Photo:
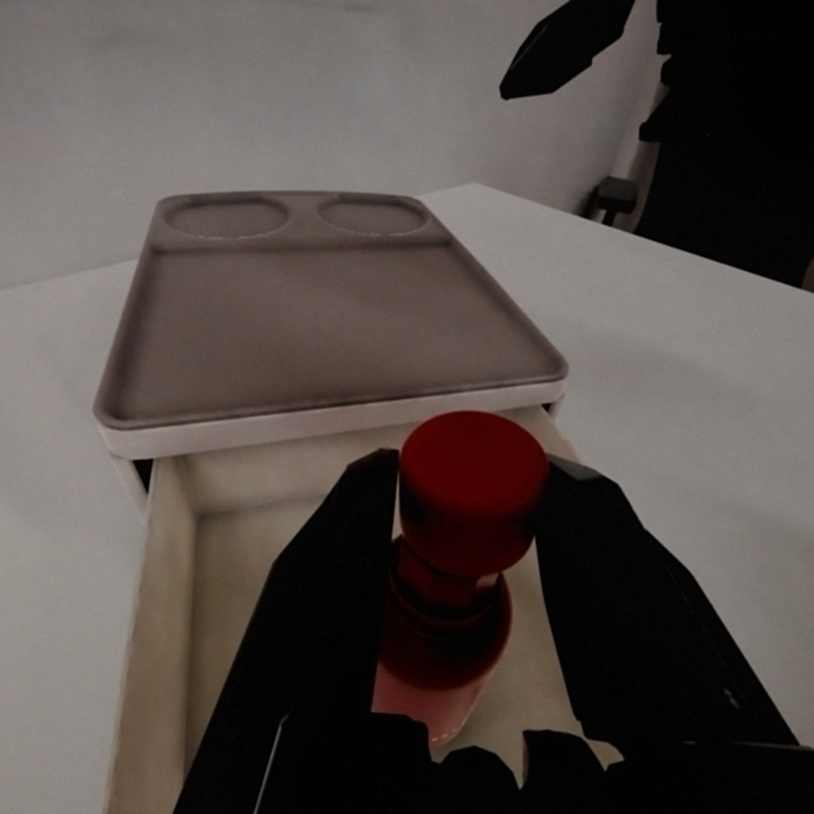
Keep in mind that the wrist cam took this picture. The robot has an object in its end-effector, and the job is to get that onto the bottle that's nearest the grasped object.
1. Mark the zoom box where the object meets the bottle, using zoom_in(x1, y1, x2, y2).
zoom_in(340, 430, 580, 670)
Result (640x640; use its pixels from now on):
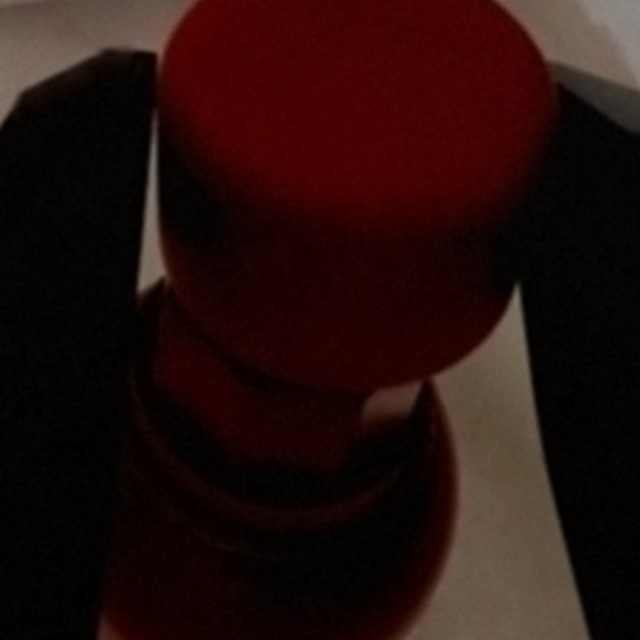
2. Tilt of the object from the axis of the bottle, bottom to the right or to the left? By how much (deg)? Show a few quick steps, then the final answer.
Bottom at (336, 229)
20 mm back along its center line: (358, 66)
If it were straight, that would be at (382, 69)
The difference has a component of 23.9 px to the left
At about 13.58 px/mm, that's 23.9 / 13.58 = 1.8 mm
Its tail end leans asin(1.8 / 20) = 5° that way, so its bottom points to the right
=> Right, 5°
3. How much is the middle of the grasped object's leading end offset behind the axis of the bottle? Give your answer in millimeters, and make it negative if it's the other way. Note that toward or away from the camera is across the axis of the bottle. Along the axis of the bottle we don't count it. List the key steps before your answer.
Bottom at (336, 229), bottle at (306, 264)
Gap along the axis ≈ 3.4 mm
Pushed straight on, it lands at (329, 252)
Its miss has a component of 18.4 px away from the viewer
Scale that way ≈ 9.51 px/mm
Offset = 18.4 / 9.51 = 1.9 mm
=> 1.9
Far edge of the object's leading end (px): (370, 103)
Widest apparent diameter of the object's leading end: 363 px
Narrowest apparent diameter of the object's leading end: 292 px
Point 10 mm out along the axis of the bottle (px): (326, 193)
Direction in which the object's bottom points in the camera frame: [0.00, 0.77, 0.64]
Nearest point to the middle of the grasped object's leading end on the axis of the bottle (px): (312, 241)
